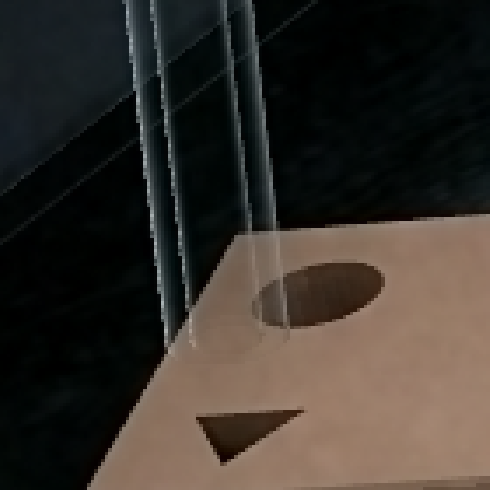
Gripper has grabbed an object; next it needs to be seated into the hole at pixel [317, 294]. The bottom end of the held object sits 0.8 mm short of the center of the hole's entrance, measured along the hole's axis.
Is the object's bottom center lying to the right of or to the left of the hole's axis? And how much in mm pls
left, 8.1 mm

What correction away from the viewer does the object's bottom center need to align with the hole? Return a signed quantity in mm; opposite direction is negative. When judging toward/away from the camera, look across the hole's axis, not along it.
5.9

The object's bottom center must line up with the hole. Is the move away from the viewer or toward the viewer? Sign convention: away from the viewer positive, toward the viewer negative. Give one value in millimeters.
5.9

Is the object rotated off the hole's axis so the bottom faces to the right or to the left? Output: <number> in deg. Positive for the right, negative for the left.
-7

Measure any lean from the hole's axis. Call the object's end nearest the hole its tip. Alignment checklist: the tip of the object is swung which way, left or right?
left

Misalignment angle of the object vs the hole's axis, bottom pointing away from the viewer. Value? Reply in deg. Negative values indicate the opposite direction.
-2
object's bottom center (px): (228,340)
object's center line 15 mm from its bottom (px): (208,171)
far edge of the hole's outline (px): (310,265)
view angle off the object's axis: 67°
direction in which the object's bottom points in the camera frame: [0.10, 0.92, 0.39]
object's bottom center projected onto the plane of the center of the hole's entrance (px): (230,348)
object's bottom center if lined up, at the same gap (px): (315,285)
